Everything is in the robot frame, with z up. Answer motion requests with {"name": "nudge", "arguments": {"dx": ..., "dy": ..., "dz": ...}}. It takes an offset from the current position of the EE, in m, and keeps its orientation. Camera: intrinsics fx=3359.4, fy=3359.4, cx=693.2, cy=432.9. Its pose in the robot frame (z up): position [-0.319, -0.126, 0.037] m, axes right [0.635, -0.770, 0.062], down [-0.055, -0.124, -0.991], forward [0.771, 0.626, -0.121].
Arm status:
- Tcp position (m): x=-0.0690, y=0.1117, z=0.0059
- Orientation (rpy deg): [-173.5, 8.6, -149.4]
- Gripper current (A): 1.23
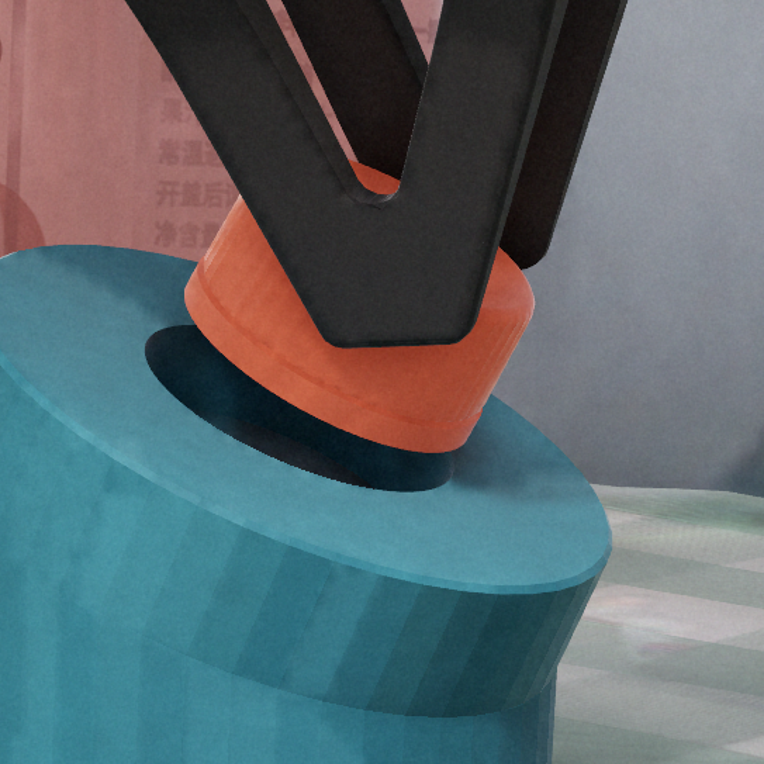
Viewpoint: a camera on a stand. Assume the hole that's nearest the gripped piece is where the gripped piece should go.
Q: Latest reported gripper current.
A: 1.23 A
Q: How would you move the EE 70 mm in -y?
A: {"name": "nudge", "arguments": {"dx": 0.0000, "dy": -0.0700, "dz": 0.0000}}
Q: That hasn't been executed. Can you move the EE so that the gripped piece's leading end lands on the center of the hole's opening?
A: {"name": "nudge", "arguments": {"dx": -0.0053, "dy": -0.0018, "dz": -0.0043}}
